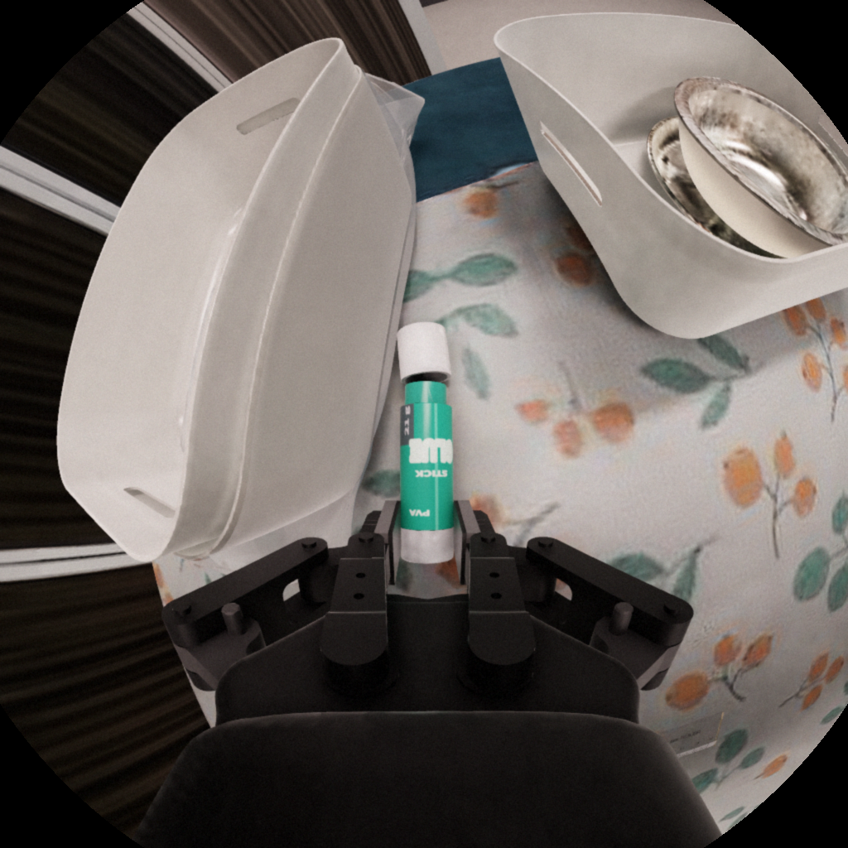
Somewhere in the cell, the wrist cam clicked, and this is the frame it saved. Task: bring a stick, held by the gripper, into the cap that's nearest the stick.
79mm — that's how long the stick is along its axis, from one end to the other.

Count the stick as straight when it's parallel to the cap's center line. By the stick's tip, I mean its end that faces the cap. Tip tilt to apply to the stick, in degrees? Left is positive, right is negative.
+5°

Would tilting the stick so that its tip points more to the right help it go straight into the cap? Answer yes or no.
no

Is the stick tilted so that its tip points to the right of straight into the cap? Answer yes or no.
yes
